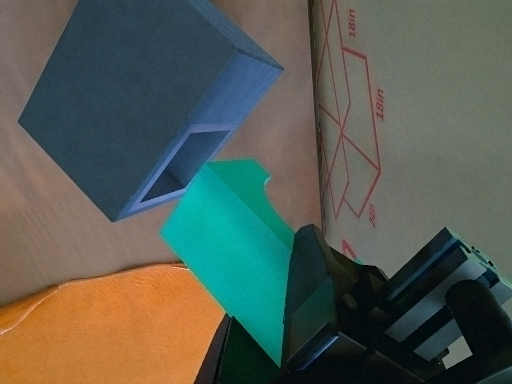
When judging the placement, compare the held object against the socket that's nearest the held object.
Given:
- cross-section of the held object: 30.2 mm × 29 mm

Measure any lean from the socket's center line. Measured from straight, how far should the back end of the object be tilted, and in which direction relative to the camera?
10°, away from the camera

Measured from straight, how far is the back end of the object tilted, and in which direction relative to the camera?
10°, toward the camera

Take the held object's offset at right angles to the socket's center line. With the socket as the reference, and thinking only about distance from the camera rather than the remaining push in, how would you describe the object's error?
Closer to the camera than the target

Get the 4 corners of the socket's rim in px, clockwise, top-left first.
(190, 133), (230, 130), (185, 187), (139, 203)

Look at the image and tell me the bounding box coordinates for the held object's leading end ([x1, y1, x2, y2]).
[157, 157, 252, 232]

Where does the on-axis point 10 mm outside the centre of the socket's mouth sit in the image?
(204, 181)

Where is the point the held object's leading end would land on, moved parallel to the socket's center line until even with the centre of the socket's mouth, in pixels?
(167, 153)

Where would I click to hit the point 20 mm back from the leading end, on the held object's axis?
(246, 235)

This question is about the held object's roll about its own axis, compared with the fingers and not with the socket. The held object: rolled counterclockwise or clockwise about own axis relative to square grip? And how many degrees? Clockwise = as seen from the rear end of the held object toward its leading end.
2° counterclockwise

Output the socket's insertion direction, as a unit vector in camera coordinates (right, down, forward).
[-0.71, -0.69, 0.13]

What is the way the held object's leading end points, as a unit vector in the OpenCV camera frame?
[-0.68, -0.67, 0.30]

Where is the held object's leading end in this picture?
(207, 193)

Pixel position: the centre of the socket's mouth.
(187, 164)

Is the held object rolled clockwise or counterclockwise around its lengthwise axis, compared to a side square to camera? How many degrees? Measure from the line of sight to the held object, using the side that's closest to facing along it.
31° counterclockwise

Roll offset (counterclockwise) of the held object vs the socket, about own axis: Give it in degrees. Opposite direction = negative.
4

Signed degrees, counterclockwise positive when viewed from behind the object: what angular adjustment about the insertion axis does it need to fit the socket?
-4

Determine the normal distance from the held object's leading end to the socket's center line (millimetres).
24.9
